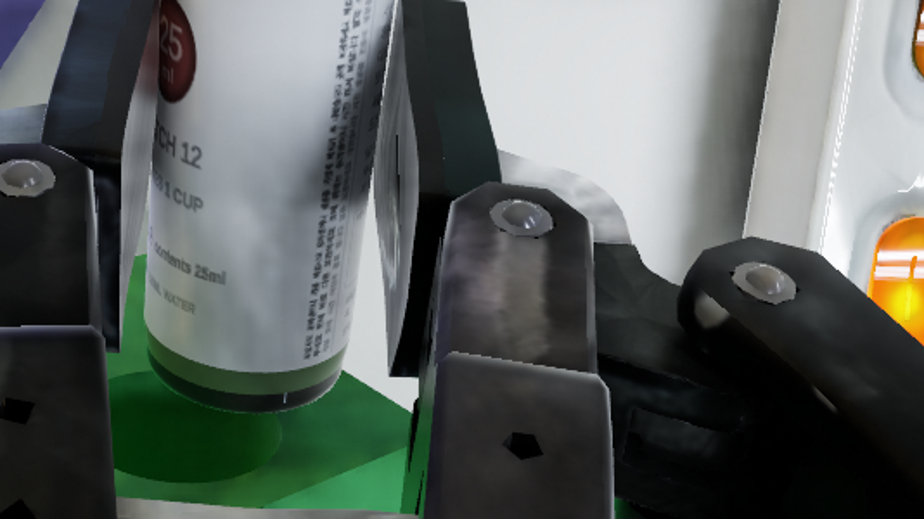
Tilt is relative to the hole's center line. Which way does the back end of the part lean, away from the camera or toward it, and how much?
Toward the camera, 2 degrees.
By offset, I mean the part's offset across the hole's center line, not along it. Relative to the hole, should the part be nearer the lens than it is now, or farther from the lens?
Nearer
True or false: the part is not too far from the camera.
False
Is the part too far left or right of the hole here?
right
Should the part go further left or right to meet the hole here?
left
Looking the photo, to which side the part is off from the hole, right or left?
Right
